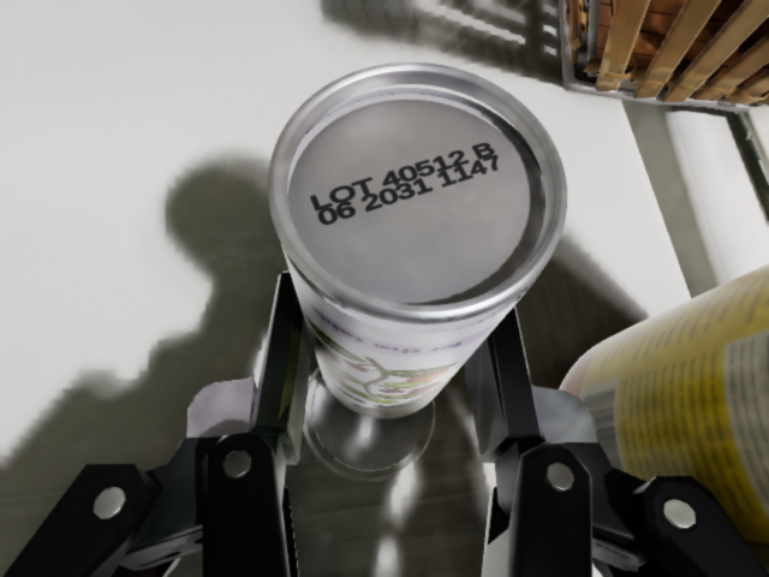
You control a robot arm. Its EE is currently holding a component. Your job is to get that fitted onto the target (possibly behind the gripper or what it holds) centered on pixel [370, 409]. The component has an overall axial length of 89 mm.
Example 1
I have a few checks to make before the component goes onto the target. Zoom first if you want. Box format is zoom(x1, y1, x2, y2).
zoom(170, 127, 620, 577)
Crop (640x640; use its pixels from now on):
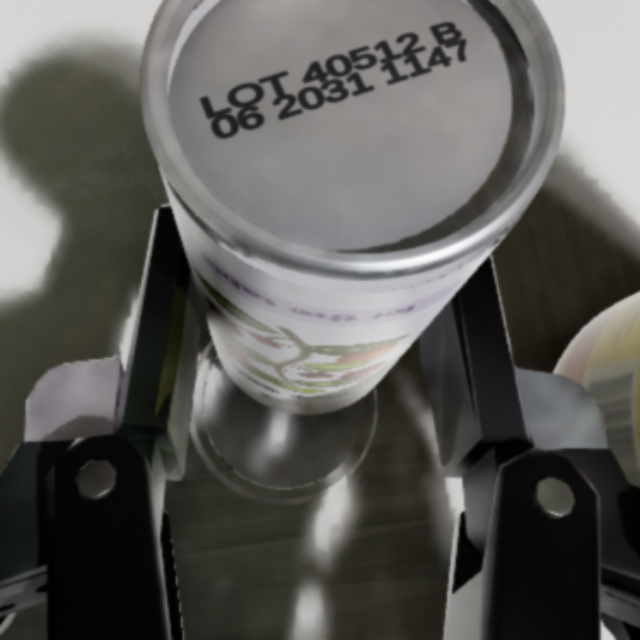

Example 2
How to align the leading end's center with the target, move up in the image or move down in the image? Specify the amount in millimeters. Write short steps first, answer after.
Leading end at (306, 317), target at (285, 401)
Gap along the axis ≈ 2.6 mm
Pushed straight on, it lands at (304, 320)
Its miss has a component of 81.1 px up in the image
Scale that way ≈ 4.72 px/mm
Offset = 81.1 / 4.72 = 17.2 mm
So: down, 17.2 mm

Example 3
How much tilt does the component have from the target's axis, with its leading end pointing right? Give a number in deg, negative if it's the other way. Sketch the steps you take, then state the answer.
Leading end at (306, 317)
50 mm back along its center line: (324, 230)
If it were straight, that would be at (361, 237)
The difference has a component of 36.3 px left
At about 6.64 px/mm, that's 36.3 / 6.64 = 5.5 mm
Its rear end leans asin(5.5 / 50) = 6° that way, so its leading end points right
So: 6

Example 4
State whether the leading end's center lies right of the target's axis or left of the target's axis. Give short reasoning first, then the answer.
Leading end at (306, 317), target at (285, 401)
Gap along the axis ≈ 2.6 mm
Pushed straight on, it lands at (304, 320)
Its miss has a component of 18.4 px right
Scale that way ≈ 4.66 px/mm
Offset = 18.4 / 4.66 = 3.9 mm
So: right

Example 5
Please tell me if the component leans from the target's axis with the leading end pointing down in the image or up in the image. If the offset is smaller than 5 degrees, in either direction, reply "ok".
ok

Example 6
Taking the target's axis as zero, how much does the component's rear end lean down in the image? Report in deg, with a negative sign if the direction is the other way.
-1
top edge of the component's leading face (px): (306, 229)
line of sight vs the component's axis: 15 degrees
